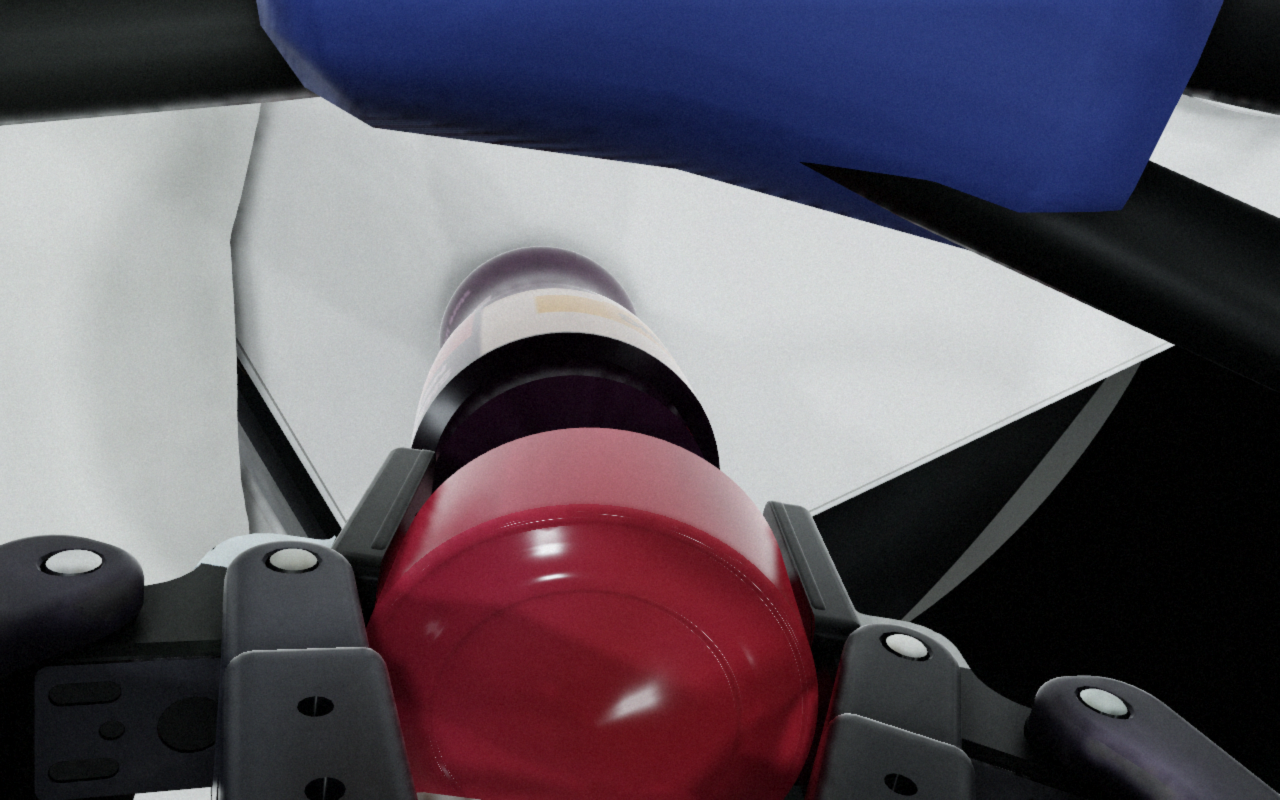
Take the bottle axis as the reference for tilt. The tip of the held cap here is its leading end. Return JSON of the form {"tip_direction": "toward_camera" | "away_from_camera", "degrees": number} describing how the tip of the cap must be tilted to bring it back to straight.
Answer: {"tip_direction": "away_from_camera", "degrees": 3}

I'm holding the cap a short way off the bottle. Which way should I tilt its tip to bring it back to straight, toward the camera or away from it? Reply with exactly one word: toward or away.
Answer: away

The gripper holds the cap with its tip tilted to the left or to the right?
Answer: The tip is tilted to the right.

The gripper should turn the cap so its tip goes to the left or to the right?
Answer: So the tip goes to the left.

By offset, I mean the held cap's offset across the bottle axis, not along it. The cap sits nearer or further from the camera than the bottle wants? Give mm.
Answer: Further, 3 mm.

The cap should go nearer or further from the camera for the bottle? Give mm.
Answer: Nearer, 3 mm.
